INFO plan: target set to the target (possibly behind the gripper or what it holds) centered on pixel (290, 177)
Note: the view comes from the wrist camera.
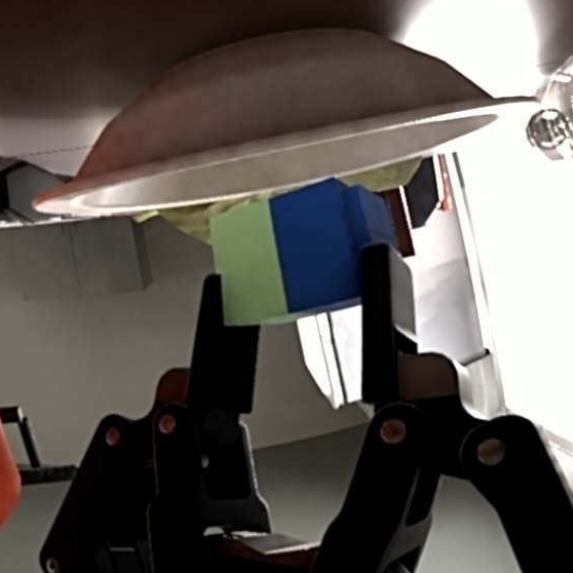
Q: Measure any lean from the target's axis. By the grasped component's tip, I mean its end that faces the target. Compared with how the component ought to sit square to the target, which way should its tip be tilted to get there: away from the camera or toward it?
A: Toward it

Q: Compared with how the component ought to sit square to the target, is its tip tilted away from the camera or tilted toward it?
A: Away from the camera

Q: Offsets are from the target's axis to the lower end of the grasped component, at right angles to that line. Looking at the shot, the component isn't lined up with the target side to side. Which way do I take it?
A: Right

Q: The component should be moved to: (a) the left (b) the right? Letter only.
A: b
